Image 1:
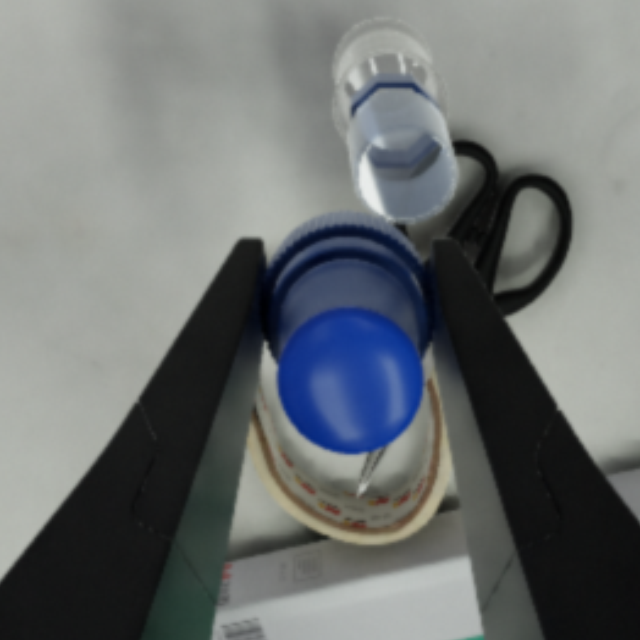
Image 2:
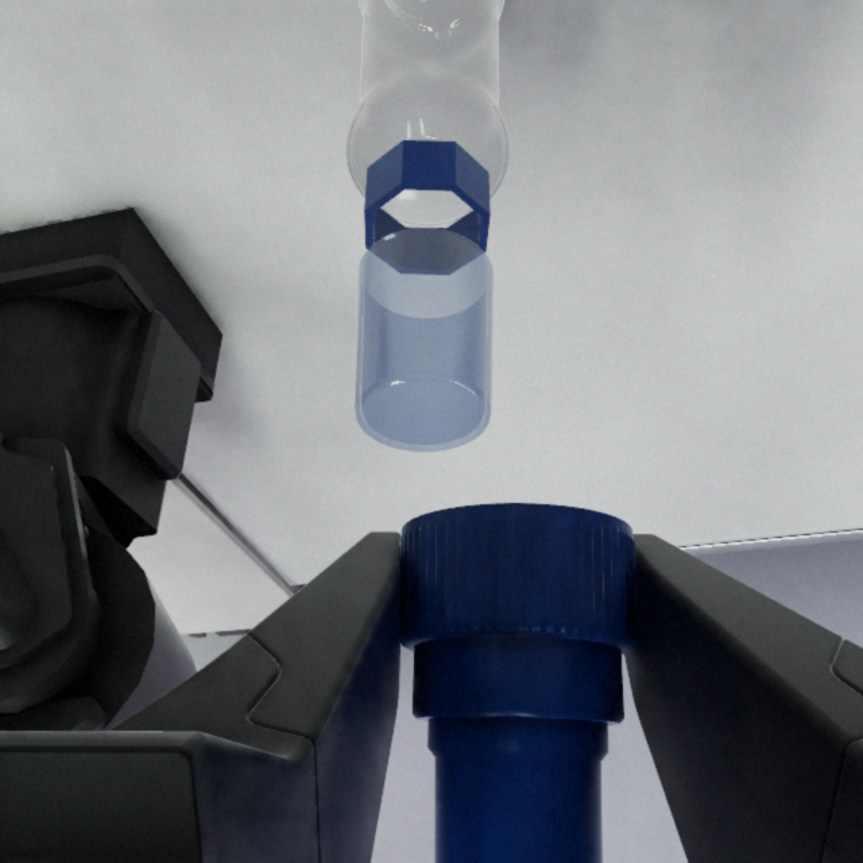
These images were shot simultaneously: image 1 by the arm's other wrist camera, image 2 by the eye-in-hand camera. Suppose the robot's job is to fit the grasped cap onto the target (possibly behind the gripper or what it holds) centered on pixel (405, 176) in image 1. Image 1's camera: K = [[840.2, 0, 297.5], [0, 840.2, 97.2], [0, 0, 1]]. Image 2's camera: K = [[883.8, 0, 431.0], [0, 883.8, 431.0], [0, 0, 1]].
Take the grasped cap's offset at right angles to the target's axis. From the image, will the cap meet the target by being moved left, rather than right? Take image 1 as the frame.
No

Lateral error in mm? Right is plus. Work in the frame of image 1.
-12.7 mm

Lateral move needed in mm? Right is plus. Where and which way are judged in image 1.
12.7 mm

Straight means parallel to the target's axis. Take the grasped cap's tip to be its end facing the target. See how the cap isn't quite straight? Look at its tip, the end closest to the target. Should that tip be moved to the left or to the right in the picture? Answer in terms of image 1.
Right

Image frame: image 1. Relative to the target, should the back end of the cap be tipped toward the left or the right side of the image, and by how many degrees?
Toward the left side, 1.8 degrees

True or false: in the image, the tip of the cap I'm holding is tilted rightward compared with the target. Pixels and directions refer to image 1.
False

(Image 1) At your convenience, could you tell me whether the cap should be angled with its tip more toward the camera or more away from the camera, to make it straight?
Toward

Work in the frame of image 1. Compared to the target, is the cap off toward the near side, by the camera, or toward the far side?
Toward the far side, 11.4 mm.

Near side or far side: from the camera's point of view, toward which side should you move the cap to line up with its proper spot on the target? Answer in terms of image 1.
Near side
